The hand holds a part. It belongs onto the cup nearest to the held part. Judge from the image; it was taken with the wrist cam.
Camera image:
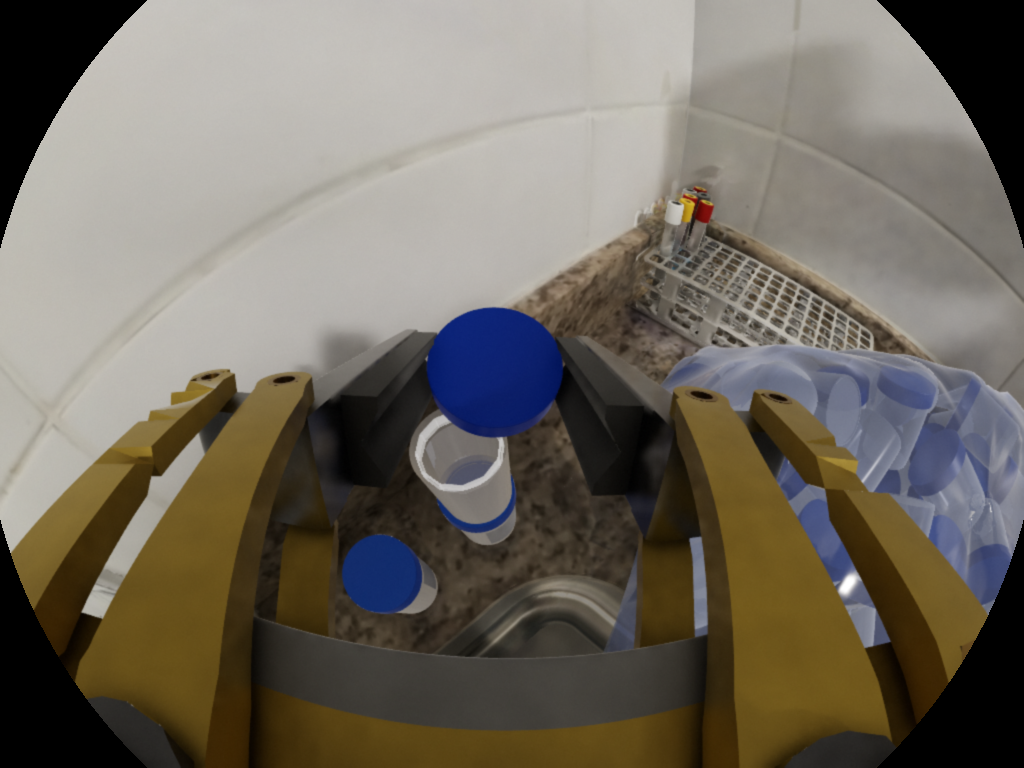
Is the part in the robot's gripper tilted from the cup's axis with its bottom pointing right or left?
left
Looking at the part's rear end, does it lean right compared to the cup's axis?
yes
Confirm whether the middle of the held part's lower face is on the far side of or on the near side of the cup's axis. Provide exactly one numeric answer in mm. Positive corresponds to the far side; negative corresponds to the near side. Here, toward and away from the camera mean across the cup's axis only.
0
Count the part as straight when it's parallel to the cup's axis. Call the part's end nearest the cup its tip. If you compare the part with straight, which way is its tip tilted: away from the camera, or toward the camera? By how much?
Away from the camera, 15 degrees
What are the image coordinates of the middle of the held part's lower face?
(494, 375)
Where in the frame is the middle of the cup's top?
(458, 446)
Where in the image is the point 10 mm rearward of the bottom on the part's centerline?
(495, 361)
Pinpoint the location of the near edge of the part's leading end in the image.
(512, 435)
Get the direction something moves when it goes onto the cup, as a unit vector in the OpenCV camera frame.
[0.08, 0.62, 0.78]
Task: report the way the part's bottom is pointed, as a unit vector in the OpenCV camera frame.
[-0.07, 0.43, 0.90]
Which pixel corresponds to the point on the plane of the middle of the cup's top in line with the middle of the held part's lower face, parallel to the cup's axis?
(504, 432)
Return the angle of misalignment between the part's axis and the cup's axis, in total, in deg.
15 deg
